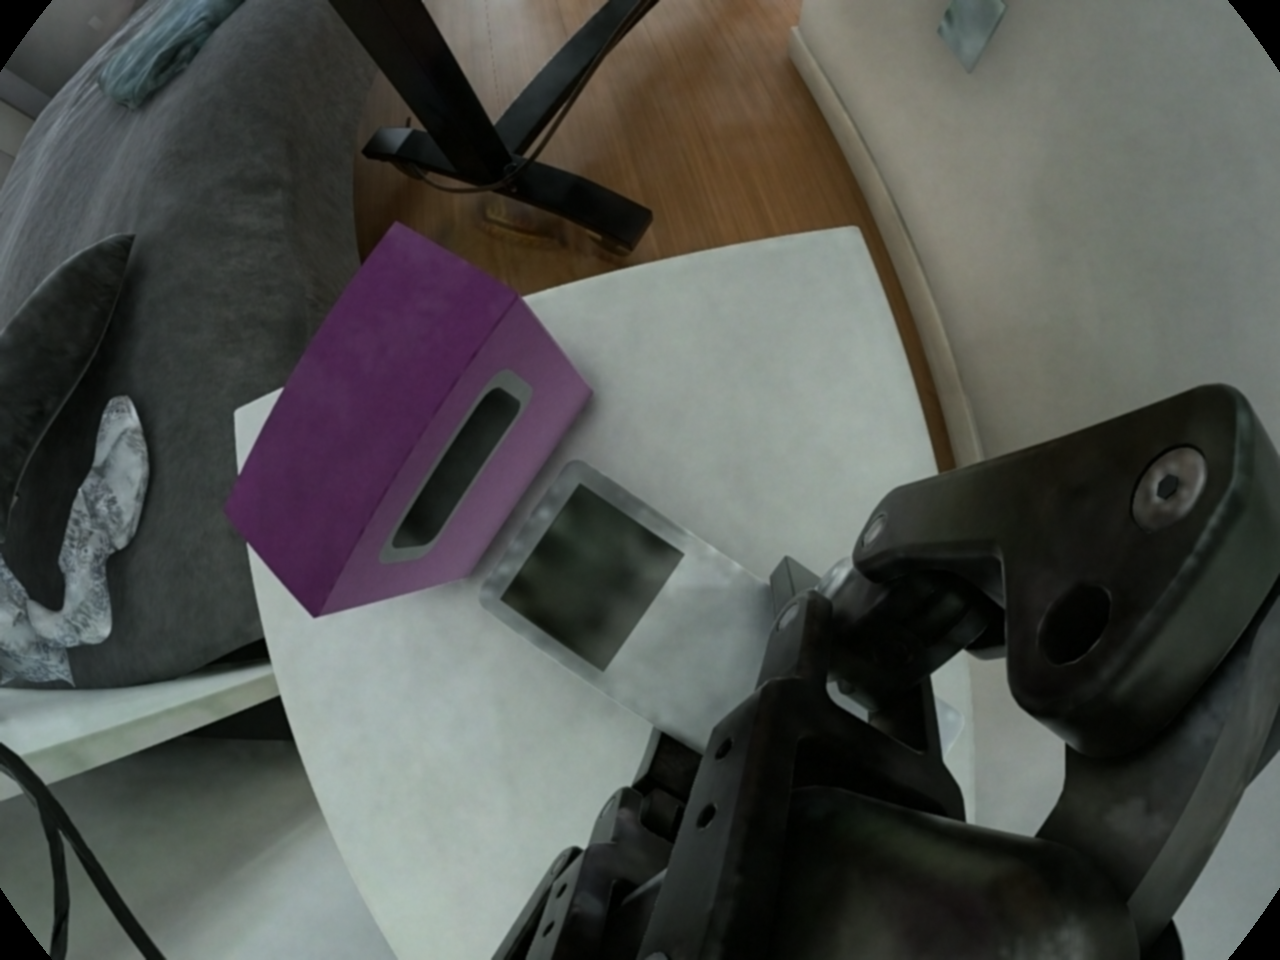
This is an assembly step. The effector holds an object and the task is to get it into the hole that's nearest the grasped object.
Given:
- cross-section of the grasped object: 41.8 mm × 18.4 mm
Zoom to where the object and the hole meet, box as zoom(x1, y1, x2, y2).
zoom(250, 320, 760, 830)
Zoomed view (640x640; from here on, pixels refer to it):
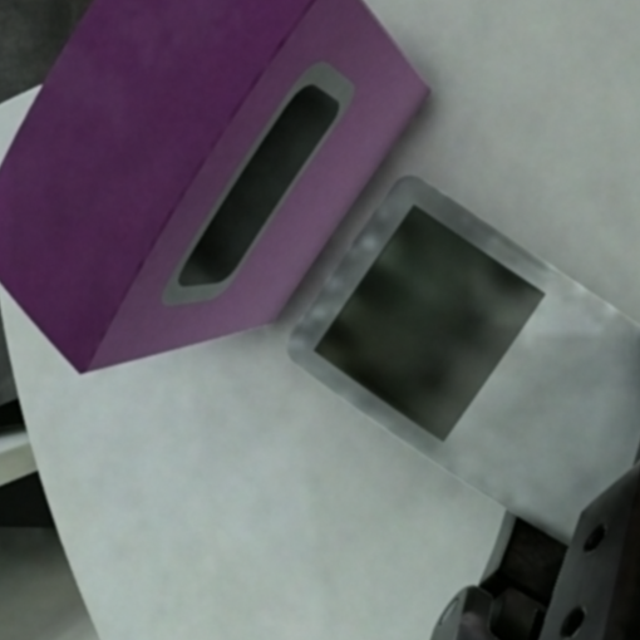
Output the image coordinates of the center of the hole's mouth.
(260, 191)
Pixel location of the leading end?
(346, 261)
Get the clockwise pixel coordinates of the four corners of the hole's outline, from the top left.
(305, 78), (344, 105), (227, 282), (170, 288)
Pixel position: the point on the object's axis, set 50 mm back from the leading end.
(564, 410)
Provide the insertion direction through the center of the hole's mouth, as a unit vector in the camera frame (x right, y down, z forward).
[-0.81, -0.57, 0.11]
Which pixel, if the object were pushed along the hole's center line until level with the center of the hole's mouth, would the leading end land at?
(258, 192)
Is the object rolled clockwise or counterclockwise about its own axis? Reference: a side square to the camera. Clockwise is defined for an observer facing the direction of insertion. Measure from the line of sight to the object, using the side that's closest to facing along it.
Counterclockwise
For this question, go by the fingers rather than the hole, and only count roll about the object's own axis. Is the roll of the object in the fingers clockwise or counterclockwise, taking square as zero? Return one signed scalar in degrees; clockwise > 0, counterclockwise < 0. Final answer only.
20
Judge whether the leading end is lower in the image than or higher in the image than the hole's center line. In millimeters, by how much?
Lower, 0.4 mm
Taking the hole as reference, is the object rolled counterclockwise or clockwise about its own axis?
Clockwise
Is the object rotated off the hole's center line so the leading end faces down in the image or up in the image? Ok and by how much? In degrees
Down, 2 degrees
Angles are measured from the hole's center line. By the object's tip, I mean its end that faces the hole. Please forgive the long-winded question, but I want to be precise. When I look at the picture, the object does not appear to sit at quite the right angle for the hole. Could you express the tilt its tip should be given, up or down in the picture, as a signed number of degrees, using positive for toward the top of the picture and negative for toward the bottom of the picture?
+2°
